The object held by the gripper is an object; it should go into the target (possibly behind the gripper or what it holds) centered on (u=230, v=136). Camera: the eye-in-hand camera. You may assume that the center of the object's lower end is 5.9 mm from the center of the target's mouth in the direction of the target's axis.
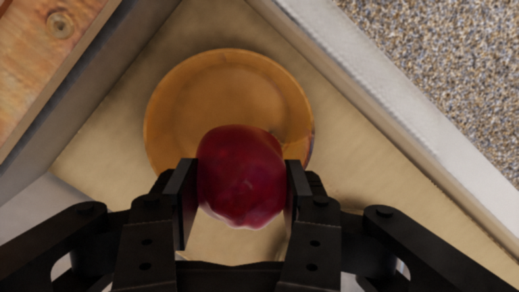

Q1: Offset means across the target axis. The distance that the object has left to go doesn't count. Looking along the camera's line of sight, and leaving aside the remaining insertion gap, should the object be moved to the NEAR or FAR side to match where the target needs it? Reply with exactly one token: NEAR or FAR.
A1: NEAR
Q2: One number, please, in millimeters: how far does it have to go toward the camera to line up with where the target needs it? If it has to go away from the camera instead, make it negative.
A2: +11 mm
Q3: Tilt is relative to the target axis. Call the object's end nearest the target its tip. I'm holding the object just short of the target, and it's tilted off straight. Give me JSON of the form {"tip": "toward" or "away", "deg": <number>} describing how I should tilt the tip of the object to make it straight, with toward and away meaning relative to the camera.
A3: {"tip": "away", "deg": 5}
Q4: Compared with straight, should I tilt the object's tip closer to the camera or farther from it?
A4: Farther from the camera.
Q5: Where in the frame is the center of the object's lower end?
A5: [238, 162]
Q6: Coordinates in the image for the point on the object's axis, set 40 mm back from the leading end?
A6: [249, 207]
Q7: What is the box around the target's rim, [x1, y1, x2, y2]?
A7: [147, 52, 310, 208]
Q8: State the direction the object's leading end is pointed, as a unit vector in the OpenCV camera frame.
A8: [-0.16, -0.38, 0.91]
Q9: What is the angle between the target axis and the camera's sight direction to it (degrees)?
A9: 16°
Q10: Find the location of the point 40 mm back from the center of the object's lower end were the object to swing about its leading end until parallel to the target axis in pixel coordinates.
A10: [239, 198]
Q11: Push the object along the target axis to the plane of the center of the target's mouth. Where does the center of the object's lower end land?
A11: [238, 158]
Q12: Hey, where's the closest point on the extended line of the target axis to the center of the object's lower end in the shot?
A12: [229, 140]
